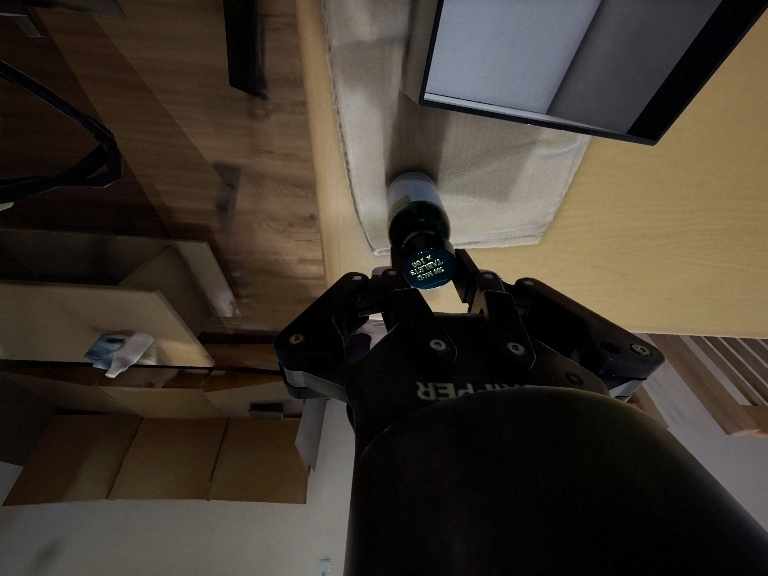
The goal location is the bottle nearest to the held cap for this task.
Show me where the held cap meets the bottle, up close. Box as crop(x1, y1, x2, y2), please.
crop(380, 210, 480, 310)
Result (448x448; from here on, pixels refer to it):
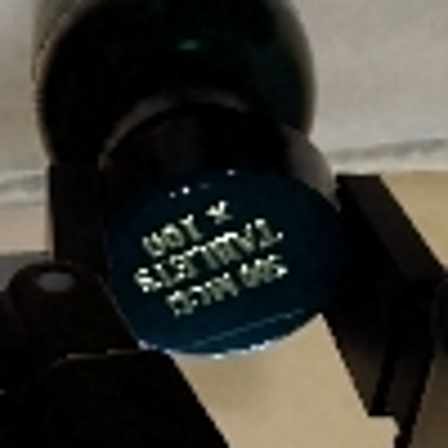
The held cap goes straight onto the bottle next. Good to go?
No. Swing the held cap's rear end 3 degrees right and 5 degrees toward the camera, pivoting on its leading end. Shift the held cap 1.5 mm left and 3.4 mm toward the camera. Then guide it straight on.
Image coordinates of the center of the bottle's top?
(192, 188)
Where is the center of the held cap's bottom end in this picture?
(208, 213)
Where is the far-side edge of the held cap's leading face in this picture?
(227, 297)
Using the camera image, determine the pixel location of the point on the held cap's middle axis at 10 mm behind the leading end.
(214, 256)
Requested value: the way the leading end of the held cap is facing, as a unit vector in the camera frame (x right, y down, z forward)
[0.03, -0.75, 0.66]
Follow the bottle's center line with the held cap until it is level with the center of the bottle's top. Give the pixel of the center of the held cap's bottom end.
(205, 203)
